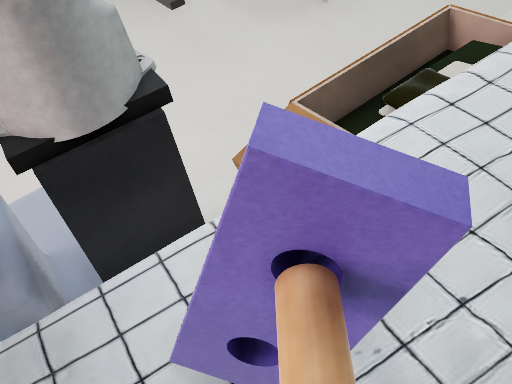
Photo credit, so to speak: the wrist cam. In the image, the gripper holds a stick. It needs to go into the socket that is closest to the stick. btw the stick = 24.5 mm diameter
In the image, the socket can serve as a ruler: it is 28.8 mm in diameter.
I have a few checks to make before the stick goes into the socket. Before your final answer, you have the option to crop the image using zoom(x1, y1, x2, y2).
zoom(190, 174, 400, 384)
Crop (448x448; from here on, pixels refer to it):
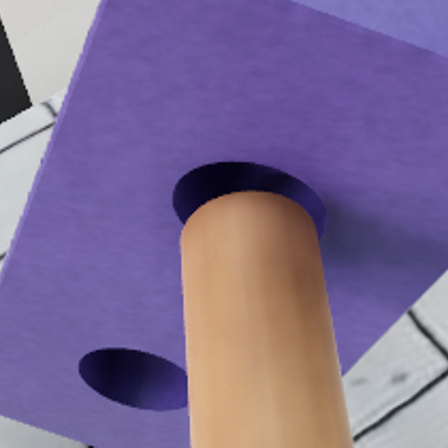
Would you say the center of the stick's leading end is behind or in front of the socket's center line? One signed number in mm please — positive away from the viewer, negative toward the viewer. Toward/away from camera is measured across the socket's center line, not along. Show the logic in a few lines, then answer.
Leading end at [247, 233], socket at [248, 211]
Gap along the axis ≈ 5.2 mm
Pushed straight in, it lands at [251, 210]
Its miss has a component of 0.8 px toward the viewer
Scale that way ≈ 3.18 px/mm
Offset = 0.8 / 3.18 = 0.3 mm
Answer: -0.3
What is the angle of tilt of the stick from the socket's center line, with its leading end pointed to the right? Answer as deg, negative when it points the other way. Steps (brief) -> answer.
Leading end at [247, 233]
30 mm back along its center line: [264, 378]
If it were straight, that would be at [220, 385]
The difference has a component of 41.4 px to the right
At about 6.26 px/mm, that's 41.4 / 6.26 = 6.6 mm
Its rear end leans asin(6.6 / 30) = 13° that way, so its leading end points to the left
Answer: -13
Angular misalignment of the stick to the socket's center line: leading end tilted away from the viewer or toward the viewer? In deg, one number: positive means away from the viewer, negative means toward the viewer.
7
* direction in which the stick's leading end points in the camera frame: [-0.01, -0.64, 0.77]
